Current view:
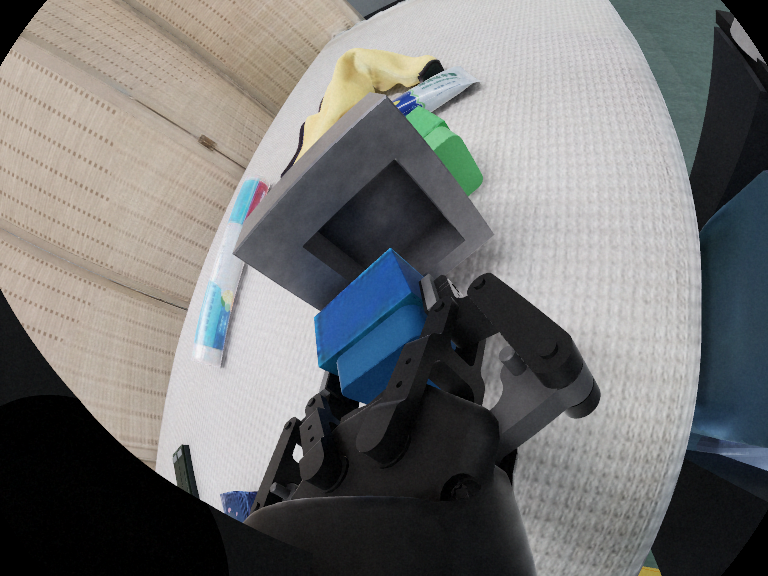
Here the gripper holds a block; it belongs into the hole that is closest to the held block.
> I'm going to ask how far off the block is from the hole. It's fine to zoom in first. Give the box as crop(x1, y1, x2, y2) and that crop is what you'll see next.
crop(170, 20, 620, 470)
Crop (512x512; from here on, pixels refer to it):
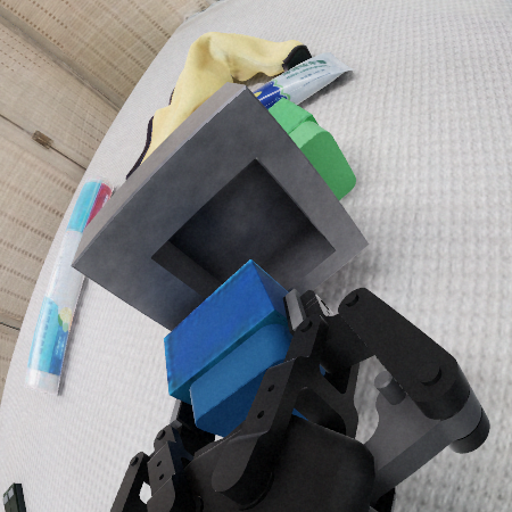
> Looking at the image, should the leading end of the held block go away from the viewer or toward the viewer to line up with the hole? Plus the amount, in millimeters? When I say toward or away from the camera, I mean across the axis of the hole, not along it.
42.4 mm toward
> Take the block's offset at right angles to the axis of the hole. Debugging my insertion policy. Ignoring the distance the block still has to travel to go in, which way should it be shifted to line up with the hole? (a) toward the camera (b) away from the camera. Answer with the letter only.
a
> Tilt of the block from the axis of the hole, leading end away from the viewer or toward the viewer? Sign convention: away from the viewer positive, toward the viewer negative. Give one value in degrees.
-0.5
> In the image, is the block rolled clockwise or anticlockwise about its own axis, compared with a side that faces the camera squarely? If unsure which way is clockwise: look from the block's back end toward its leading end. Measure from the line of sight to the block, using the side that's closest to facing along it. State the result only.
Anticlockwise
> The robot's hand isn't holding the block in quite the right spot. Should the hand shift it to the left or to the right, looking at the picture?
It should shift it to the right.
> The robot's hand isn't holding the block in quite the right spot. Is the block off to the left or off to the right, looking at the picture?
It's off to the left.
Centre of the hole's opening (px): [249, 252]
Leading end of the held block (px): [246, 329]
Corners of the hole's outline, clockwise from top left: [150, 257], [256, 157], [336, 250], [243, 326]
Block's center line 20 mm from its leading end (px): [255, 356]
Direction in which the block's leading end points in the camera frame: [-0.22, -0.61, 0.76]
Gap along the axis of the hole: 4.1 mm
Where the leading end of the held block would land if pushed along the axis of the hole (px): [244, 324]
